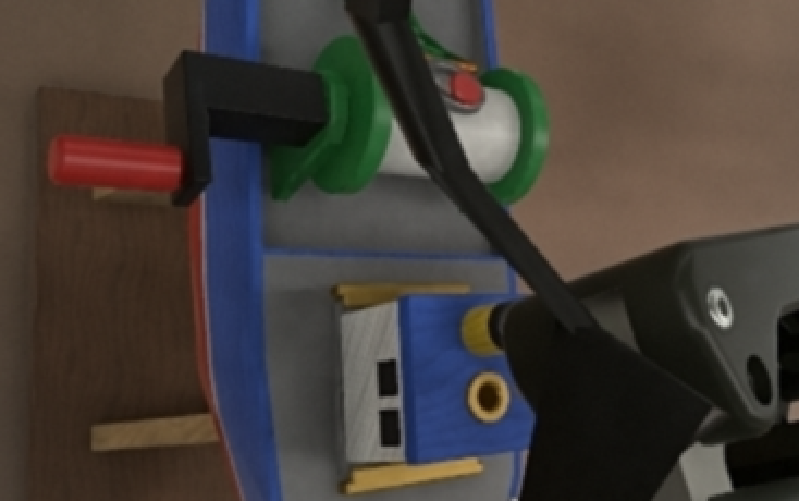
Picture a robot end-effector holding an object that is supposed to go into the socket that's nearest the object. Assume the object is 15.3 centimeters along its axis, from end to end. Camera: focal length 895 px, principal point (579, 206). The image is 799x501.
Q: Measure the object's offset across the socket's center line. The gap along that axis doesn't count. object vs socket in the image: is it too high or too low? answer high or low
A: high
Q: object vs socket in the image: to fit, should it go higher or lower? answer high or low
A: low
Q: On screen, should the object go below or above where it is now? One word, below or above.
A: below
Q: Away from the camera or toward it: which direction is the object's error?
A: Toward the camera.
